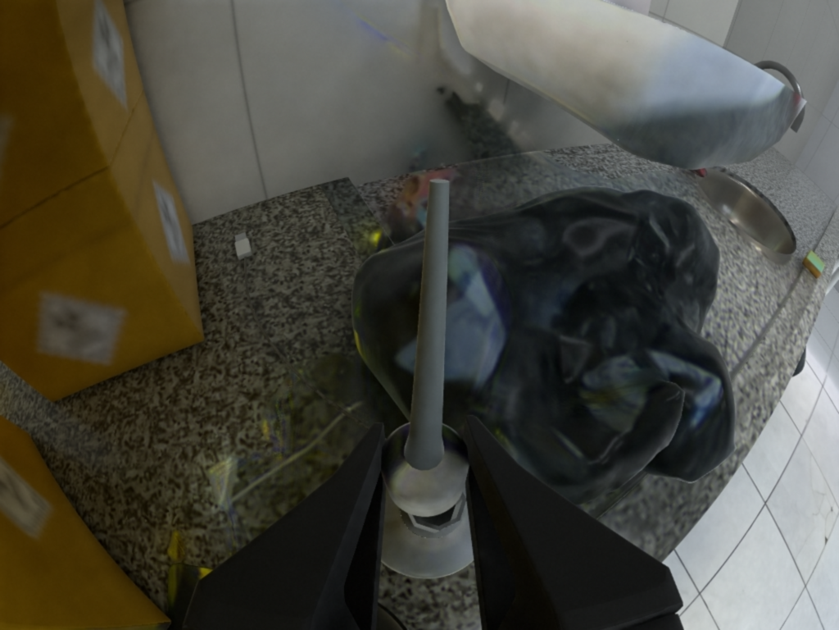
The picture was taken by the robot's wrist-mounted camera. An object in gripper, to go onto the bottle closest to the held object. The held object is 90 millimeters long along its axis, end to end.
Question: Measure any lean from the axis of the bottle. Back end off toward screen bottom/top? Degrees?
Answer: Toward screen top, 7°
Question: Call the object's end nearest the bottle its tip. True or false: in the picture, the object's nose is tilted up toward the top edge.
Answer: False
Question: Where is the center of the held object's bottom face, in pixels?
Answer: (425, 479)
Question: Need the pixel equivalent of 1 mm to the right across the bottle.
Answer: 3.0
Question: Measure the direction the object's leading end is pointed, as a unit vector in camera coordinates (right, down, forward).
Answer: [0.03, 0.69, 0.73]
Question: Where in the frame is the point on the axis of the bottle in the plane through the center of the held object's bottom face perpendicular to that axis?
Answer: (439, 498)
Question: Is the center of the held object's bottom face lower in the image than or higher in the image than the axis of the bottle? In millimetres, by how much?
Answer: 6 mm higher
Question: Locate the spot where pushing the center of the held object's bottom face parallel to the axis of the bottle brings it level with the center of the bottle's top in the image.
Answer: (423, 483)
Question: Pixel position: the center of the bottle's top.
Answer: (436, 501)
